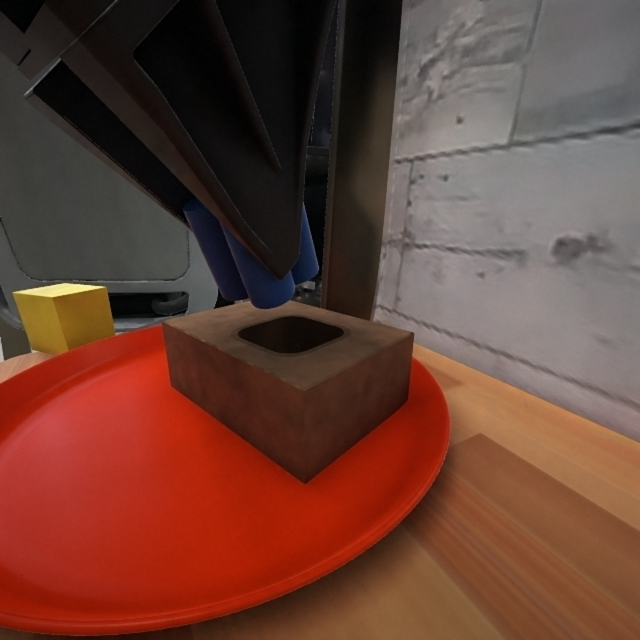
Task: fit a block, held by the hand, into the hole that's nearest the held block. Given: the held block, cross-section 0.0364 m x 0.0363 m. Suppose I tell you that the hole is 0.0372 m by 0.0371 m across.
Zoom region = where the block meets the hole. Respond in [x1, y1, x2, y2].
[130, 190, 400, 460]
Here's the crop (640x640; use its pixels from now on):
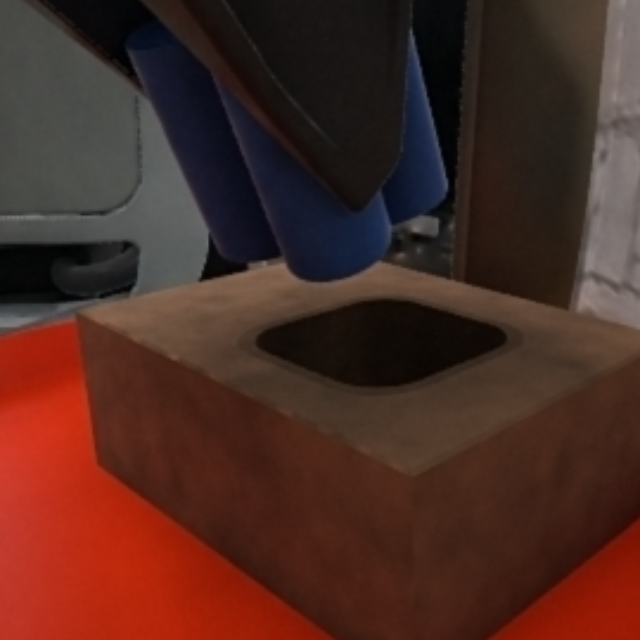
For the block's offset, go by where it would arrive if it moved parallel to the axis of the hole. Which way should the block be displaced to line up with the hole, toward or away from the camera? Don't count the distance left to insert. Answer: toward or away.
toward
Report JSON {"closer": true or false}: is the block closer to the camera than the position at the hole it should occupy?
{"closer": false}
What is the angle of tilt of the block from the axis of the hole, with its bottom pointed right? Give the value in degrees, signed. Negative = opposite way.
14
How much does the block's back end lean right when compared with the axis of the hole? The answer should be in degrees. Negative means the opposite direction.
-14
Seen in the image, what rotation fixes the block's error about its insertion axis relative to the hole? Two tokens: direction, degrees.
clockwise 7
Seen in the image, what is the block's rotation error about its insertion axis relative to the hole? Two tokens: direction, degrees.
anticlockwise 7
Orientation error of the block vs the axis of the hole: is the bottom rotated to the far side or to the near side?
Far side
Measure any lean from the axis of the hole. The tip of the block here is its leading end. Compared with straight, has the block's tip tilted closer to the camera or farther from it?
Farther from the camera.
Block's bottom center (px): (333, 215)
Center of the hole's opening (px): (382, 337)
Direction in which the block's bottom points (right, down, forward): [0.20, 0.78, 0.60]
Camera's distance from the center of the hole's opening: 14.6 cm
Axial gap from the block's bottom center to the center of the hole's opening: 19.5 mm
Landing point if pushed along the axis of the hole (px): (337, 316)
